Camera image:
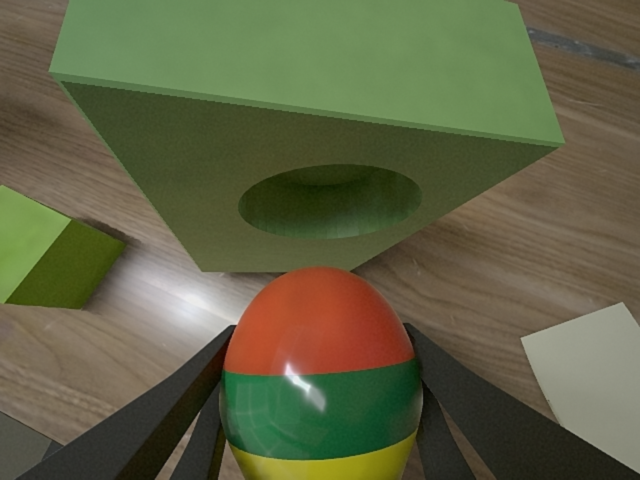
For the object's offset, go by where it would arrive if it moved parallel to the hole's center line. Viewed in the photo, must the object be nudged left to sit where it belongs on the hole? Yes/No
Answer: No
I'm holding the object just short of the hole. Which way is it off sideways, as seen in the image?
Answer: Left.
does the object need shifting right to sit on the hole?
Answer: yes
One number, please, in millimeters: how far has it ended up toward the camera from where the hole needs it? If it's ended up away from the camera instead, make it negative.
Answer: -3.7 mm
